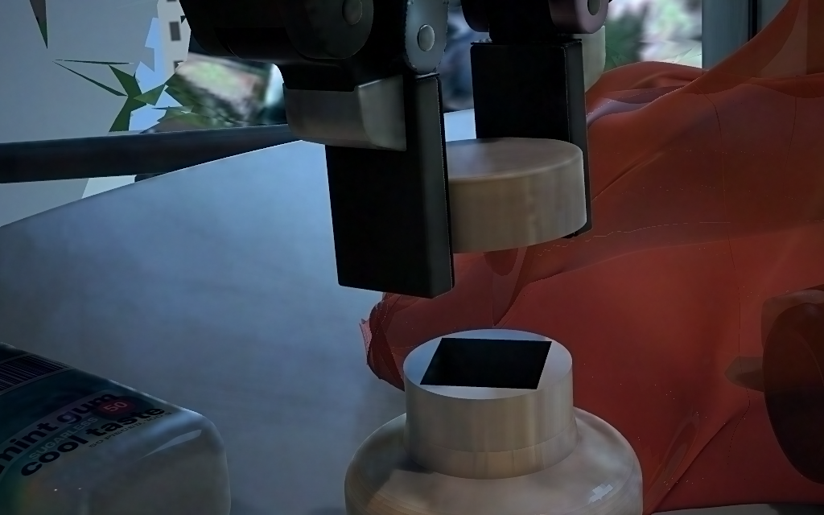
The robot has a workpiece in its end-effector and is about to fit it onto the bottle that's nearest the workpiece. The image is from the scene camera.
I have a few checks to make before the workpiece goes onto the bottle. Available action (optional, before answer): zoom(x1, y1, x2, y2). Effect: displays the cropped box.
zoom(320, 90, 660, 430)
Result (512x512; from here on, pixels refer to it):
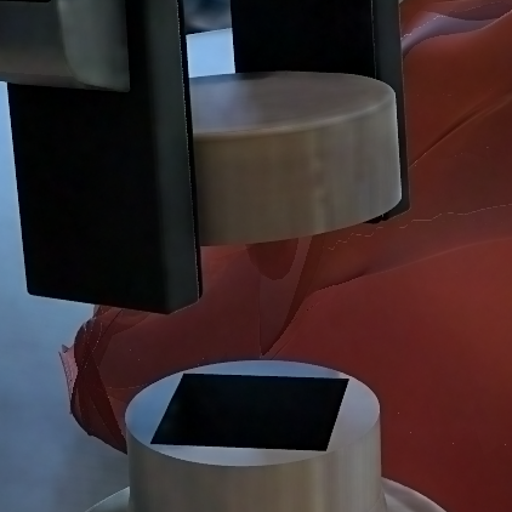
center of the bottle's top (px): [251, 410]
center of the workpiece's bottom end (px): [238, 205]
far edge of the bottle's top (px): [249, 359]
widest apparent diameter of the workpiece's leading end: 326 px
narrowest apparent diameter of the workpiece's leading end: 73 px
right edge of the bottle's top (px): [381, 405]
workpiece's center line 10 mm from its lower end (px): [231, 124]
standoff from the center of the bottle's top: 0.0238 m
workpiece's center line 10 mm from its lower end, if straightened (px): [234, 126]
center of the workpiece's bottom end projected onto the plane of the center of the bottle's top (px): [246, 386]
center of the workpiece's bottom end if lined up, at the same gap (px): [243, 225]
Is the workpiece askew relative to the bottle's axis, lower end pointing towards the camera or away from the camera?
towards
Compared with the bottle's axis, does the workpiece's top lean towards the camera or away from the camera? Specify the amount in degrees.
6 deg away
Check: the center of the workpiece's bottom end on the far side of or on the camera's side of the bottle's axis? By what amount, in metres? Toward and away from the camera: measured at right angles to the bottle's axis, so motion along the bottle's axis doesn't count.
0.0073 m to the far side
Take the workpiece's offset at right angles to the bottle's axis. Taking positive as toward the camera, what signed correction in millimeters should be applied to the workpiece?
+7.3 mm
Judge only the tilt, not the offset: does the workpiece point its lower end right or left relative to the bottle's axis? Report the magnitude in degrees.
2 deg right
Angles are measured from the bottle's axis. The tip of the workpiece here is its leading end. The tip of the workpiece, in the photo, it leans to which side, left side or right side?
right
